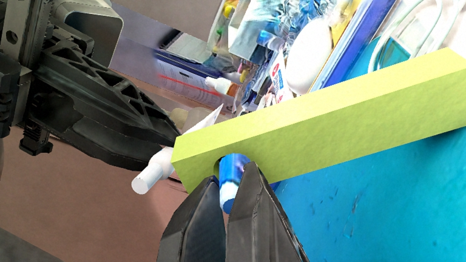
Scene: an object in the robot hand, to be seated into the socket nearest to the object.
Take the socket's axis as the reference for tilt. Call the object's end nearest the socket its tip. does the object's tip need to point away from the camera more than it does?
yes
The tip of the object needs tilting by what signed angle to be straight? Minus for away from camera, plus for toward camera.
-5°
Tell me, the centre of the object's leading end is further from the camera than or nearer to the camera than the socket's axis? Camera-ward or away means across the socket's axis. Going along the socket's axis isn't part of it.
nearer
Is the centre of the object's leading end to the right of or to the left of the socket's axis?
right
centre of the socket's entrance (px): x=230, y=169
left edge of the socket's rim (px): x=213, y=169
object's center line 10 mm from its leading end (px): x=235, y=185
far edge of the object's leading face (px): x=235, y=177
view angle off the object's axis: 40 degrees
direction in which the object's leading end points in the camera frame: [0.01, -0.58, 0.82]
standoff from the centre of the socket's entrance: 5 mm
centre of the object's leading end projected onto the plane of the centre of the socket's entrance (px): x=235, y=156
